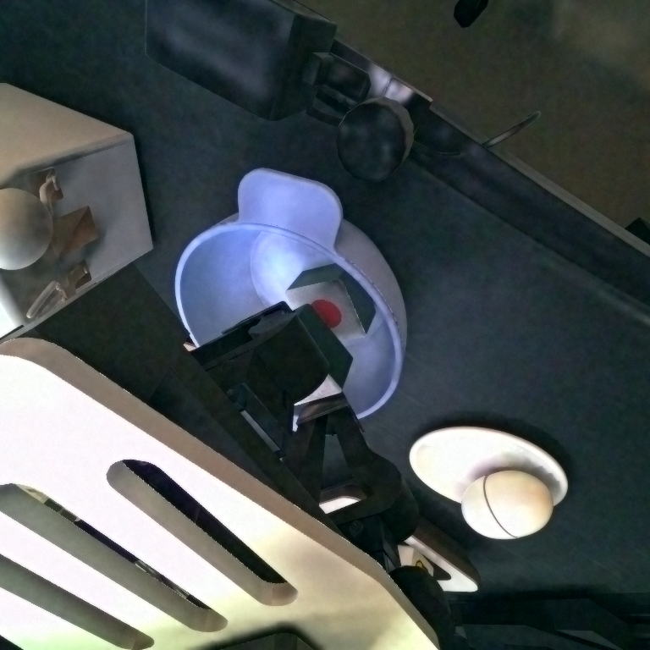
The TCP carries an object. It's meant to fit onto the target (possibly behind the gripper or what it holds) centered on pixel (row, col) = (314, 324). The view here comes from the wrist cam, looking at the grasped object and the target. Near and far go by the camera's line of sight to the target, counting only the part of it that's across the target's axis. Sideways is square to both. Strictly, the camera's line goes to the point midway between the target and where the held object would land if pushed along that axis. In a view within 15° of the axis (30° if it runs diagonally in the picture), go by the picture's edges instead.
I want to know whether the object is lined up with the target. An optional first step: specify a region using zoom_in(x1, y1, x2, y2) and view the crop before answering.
zoom_in(230, 260, 390, 420)
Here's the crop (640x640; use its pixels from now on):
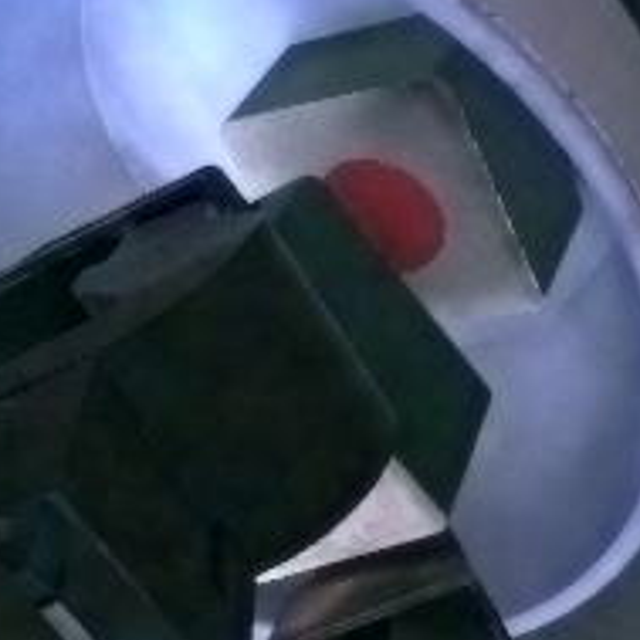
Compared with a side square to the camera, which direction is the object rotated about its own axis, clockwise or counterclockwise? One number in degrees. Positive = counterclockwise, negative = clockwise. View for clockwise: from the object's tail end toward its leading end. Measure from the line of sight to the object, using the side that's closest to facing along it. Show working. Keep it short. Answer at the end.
Across its leading end, its midline runs from (208, 220) to (390, 435)
Square to the camera, that would run from (170, 261) to (434, 402)
So it's rolled about 30° clockwise
Final answer: -30
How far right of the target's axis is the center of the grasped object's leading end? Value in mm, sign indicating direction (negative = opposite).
-0.5
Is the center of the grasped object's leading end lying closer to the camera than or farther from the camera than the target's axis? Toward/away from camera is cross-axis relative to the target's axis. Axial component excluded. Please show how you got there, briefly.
Leading end at (303, 332), target at (378, 219)
Gap along the axis ≈ 20.3 mm
Pushed straight on, it lands at (363, 237)
Its miss has a component of 23.0 px farther from the camera
Scale that way ≈ 5.38 px/mm
Offset = 23.0 / 5.38 = 4.3 mm
Final answer: Farther
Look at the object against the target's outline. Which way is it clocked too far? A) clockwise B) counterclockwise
B
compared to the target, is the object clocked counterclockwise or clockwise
counterclockwise
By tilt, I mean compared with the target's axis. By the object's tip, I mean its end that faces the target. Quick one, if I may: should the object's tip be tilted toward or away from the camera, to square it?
Toward
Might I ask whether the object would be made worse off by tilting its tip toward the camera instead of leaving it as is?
No
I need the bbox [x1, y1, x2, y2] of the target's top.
[210, 75, 548, 337]
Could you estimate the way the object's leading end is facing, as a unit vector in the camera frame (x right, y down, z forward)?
[0.30, -0.60, 0.75]
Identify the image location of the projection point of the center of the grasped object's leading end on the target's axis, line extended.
(318, 314)
